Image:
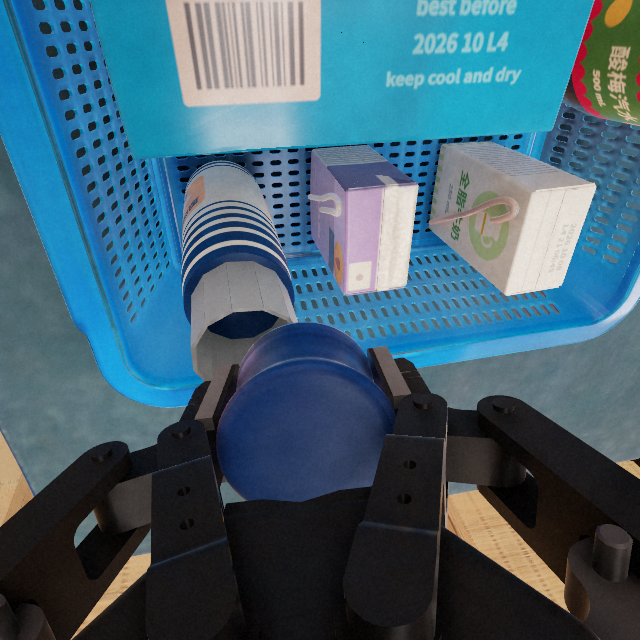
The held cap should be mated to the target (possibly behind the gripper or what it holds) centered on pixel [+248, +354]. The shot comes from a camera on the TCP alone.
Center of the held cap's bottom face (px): (305, 385)
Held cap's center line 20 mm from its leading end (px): (307, 416)
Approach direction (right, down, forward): [-0.23, -0.56, 0.80]
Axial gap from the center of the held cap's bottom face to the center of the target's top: 15.1 mm
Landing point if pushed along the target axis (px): (297, 358)
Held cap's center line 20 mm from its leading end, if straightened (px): (318, 429)
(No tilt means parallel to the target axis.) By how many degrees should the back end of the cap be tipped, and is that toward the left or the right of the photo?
7°, toward the right.
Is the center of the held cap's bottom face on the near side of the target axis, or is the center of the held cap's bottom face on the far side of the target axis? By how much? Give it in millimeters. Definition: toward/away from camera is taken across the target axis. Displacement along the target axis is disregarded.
Far side, 7.1 mm
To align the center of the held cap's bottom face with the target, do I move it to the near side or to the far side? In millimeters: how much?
Near side, 7.1 mm
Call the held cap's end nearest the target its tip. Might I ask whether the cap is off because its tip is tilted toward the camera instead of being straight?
No
